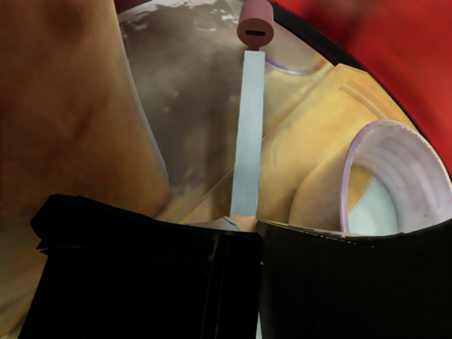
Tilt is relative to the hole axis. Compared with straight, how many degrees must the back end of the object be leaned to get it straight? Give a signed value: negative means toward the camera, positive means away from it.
-9°

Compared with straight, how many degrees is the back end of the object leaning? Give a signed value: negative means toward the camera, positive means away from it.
+9°

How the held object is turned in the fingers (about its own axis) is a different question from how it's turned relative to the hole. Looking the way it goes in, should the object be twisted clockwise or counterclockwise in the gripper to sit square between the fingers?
It should be twisted clockwise in the gripper.

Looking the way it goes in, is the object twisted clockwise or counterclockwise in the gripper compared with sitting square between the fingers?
It's twisted counterclockwise in the gripper.

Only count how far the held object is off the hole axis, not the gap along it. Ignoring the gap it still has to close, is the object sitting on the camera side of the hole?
Yes

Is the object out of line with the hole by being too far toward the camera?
Yes

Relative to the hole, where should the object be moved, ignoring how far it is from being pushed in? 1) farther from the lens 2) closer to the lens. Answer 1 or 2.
1
